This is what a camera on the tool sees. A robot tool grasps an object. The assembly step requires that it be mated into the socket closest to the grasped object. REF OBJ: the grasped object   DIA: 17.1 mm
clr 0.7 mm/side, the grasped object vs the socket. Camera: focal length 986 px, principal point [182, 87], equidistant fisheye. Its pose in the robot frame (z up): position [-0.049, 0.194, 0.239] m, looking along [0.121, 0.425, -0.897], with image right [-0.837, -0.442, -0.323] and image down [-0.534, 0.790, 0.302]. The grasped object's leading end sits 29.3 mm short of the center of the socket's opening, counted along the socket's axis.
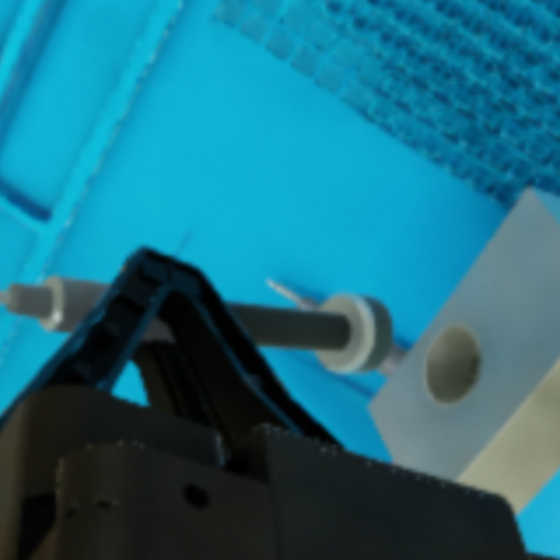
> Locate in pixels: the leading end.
[366, 334]
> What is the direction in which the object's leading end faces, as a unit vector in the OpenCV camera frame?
[0.81, 0.22, 0.55]
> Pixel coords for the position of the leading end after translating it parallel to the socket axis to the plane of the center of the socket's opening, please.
[464, 354]
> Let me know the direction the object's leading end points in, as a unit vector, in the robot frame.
[-0.73, 0.05, -0.69]
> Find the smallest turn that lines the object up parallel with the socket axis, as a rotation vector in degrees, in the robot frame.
[-1, 11, 2]
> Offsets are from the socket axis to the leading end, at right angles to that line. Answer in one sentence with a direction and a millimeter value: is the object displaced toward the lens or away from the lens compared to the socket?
It is displaced 4 mm toward the lens.
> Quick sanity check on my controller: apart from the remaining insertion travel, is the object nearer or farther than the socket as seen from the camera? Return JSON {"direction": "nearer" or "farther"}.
{"direction": "nearer"}
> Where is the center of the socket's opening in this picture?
[451, 365]
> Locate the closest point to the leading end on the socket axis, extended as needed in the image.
[353, 346]
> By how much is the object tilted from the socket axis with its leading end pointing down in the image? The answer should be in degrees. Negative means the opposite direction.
-5.2
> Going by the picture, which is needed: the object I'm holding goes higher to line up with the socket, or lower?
lower
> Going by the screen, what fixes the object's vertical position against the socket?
Bring it lower
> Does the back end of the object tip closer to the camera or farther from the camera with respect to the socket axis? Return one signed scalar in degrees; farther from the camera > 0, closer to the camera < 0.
-10.3
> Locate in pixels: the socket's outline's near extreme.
[477, 370]
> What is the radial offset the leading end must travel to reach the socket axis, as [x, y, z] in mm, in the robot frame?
[0.4, 4.8, -0.7]
